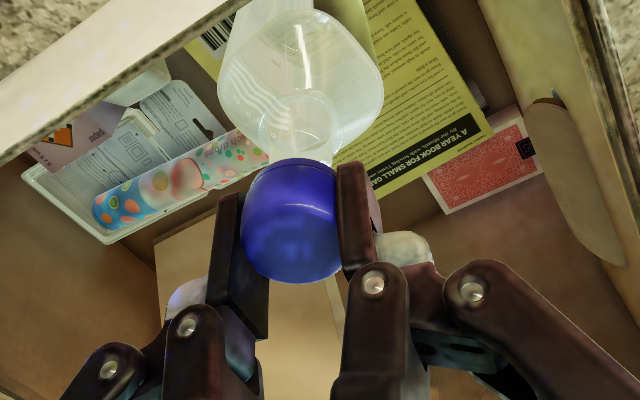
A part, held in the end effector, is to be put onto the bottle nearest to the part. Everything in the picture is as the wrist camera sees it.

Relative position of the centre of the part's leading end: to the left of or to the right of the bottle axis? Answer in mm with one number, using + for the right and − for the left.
-0.4

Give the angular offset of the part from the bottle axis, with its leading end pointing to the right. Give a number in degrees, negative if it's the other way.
1

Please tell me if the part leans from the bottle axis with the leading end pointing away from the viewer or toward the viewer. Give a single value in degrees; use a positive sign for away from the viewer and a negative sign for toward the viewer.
1

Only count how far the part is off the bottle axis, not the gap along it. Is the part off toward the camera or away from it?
toward

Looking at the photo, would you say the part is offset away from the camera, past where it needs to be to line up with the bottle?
No

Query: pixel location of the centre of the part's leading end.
(299,196)

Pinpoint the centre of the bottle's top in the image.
(300,162)

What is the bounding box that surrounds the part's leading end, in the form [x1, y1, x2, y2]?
[249, 155, 348, 233]

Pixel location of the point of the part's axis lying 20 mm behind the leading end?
(296,245)

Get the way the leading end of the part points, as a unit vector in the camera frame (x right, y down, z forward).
[0.00, -0.63, 0.78]

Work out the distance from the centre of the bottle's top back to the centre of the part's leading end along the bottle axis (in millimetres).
36.2 mm

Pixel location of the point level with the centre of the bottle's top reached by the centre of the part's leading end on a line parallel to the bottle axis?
(300,129)

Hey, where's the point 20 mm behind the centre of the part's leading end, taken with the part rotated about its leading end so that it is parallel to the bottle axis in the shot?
(298,246)
